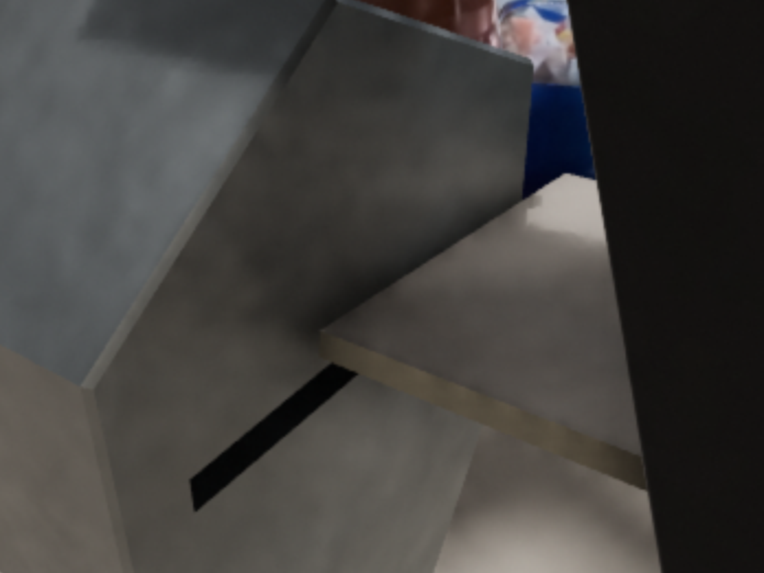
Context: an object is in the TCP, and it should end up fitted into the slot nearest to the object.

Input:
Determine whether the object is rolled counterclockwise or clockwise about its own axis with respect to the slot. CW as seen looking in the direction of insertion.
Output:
clockwise

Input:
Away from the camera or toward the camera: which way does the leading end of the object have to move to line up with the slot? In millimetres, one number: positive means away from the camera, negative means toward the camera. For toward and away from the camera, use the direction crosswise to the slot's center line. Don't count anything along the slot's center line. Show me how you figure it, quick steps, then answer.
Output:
Leading end at [453, 256], slot at [348, 366]
Gap along the axis ≈ 0.8 mm
Pushed straight in, it lands at [445, 253]
Its miss has a component of 46.6 px away from the camera
Scale that way ≈ 5.81 px/mm
Offset = 46.6 / 5.81 = 8.0 mm
=> -8.0
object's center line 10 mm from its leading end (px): [566, 292]
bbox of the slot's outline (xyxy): [189, 240, 479, 513]
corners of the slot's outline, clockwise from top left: [189, 480], [479, 240], [477, 273], [194, 513]
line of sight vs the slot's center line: 61 degrees
